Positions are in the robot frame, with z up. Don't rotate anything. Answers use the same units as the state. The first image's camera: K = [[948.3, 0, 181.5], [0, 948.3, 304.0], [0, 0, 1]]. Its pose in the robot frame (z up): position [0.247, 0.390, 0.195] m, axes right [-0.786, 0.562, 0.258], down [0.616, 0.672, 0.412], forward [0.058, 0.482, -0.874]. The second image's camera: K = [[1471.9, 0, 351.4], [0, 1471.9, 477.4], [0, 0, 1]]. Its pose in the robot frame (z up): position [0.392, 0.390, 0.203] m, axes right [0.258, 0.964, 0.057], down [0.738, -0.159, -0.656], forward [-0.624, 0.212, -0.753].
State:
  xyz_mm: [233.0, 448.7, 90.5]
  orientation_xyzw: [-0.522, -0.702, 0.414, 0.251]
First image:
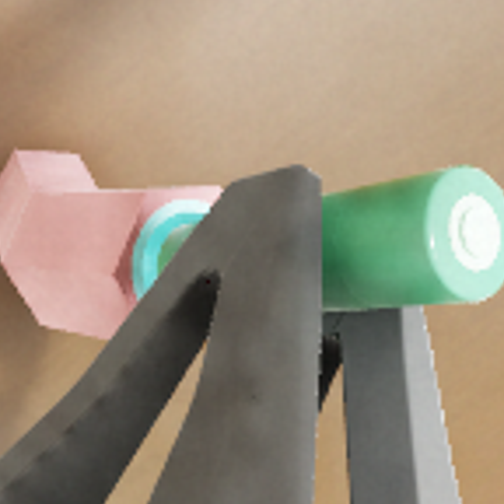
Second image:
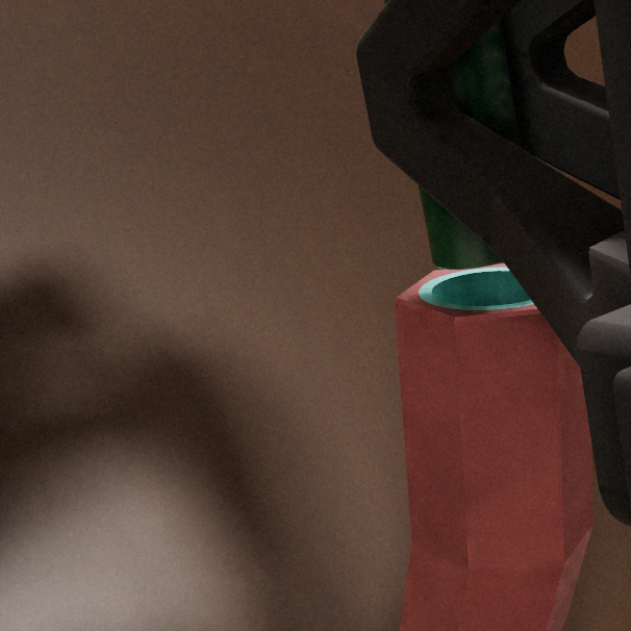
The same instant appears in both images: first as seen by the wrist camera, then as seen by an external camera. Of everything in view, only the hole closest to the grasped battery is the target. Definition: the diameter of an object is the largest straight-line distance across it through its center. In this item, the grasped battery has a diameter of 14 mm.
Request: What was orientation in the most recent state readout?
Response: [-0.522, -0.702, 0.414, 0.251]

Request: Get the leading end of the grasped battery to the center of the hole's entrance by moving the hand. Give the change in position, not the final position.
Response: [0.4, 1.6, -5.5]
